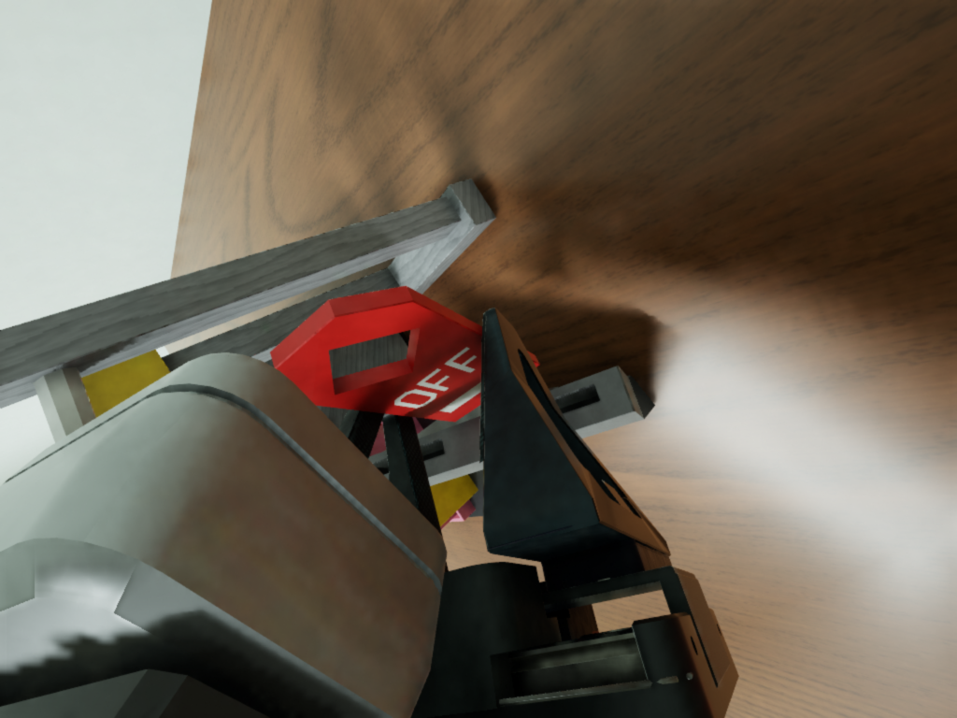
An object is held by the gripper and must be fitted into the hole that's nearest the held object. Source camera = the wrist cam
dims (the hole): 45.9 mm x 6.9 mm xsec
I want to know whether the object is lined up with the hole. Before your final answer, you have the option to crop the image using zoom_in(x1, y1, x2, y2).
zoom_in(250, 80, 740, 570)
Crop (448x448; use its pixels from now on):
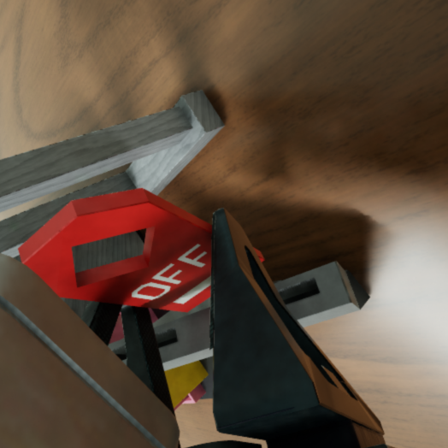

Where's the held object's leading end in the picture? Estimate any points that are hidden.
[222, 282]

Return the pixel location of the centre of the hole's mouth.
[265, 303]

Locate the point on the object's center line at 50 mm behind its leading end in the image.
[156, 263]

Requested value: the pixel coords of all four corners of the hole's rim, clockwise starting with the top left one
[216, 312], [314, 277], [320, 293], [220, 327]

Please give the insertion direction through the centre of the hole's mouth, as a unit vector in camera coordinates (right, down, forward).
[0.46, 0.24, 0.85]

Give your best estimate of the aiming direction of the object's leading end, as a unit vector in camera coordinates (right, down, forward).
[0.47, 0.19, 0.86]

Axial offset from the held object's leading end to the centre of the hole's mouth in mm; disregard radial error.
2.7 mm

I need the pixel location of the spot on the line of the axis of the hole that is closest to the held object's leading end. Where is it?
[263, 302]

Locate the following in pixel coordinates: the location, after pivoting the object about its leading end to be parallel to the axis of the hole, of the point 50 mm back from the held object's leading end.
[157, 256]

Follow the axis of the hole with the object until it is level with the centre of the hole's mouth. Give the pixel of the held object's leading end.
[224, 283]

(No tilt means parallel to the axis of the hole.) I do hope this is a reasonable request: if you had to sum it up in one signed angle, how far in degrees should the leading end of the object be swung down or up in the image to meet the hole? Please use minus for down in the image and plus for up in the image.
-3°

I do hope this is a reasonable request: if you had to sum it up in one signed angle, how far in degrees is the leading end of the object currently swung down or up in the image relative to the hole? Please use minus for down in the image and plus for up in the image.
+3°

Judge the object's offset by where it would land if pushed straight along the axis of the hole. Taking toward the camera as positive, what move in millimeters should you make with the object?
21.3 mm

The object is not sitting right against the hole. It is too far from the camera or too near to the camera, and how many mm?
Too far from the camera, by 21.3 mm.

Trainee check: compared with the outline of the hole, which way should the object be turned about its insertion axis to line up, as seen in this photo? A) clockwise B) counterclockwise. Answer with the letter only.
A

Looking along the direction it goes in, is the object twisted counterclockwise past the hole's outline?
Yes.

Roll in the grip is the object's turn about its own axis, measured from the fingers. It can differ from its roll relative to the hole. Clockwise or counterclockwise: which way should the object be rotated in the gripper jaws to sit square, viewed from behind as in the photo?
Clockwise

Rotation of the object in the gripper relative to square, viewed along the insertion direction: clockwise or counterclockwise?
Counterclockwise
